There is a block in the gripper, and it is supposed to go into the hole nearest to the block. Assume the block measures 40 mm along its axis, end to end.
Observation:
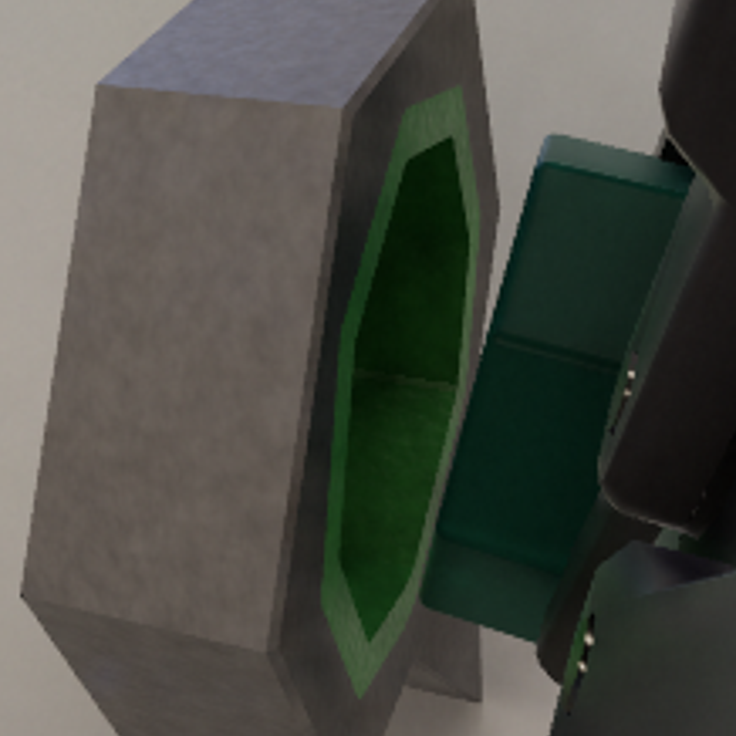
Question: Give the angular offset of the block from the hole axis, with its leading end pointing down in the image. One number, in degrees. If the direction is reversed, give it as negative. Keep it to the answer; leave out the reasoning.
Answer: -7

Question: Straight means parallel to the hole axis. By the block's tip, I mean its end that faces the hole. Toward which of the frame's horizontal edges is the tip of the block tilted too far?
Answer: Toward the top edge

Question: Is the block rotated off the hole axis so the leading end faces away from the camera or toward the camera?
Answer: toward
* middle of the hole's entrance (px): (411, 382)
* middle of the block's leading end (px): (479, 362)
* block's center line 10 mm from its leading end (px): (604, 396)
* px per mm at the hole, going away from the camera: 2.5
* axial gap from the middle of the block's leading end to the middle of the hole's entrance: 4.8 mm
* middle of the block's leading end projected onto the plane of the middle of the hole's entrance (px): (421, 353)
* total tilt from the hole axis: 11°
